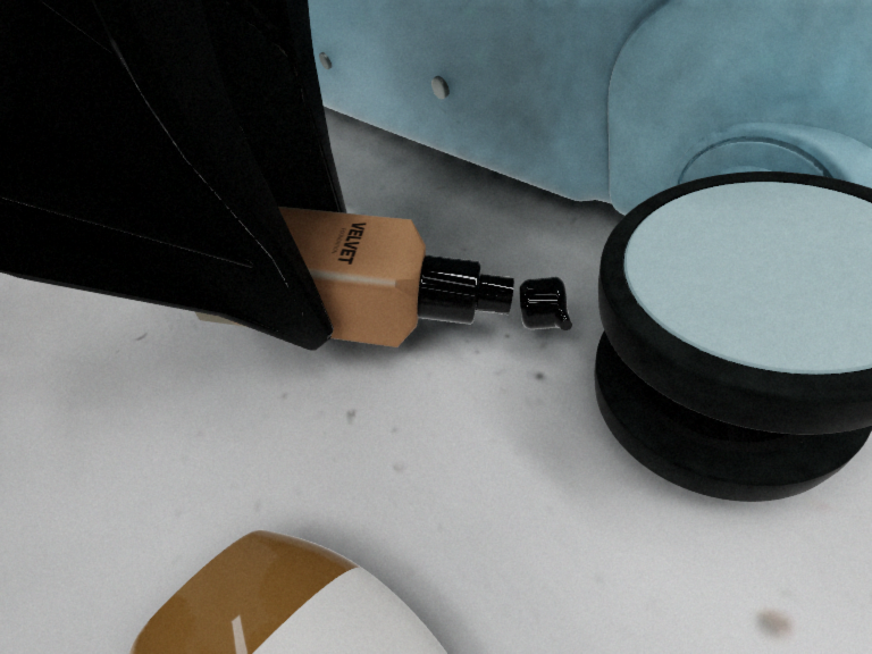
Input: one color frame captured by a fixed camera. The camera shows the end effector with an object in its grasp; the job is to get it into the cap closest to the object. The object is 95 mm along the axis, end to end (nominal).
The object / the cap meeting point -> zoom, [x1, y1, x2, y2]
[370, 220, 550, 400]
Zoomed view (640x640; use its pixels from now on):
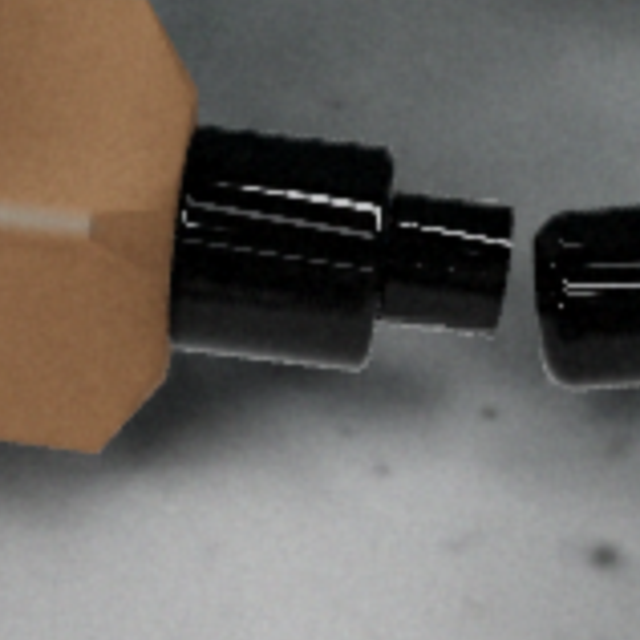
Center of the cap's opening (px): [539, 302]
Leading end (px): [501, 270]
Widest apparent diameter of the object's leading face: 135 px
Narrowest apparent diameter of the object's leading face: 16 px
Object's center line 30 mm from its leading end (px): [146, 228]
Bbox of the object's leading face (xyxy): [489, 203, 513, 337]
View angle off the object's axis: 83°
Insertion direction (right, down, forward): [0.97, -0.08, -0.24]
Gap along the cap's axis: 2.9 mm
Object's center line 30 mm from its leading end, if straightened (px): [158, 301]
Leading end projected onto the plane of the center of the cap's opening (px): [536, 267]
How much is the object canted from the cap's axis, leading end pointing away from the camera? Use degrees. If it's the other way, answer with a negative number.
11
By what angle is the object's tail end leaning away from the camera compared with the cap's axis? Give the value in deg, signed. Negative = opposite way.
-11
